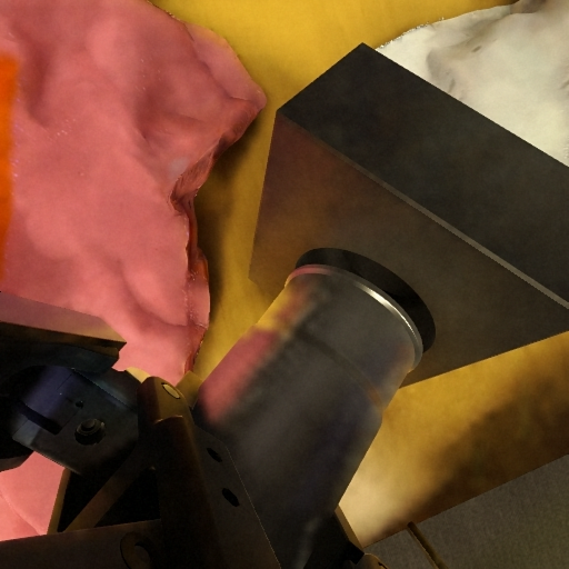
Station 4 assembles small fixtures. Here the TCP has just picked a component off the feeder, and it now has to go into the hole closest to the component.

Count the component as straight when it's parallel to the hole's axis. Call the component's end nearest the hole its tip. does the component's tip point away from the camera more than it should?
yes
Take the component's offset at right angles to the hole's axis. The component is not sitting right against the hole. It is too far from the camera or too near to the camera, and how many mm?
Too near to the camera, by 3 mm.
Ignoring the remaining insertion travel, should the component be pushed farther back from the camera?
Yes.
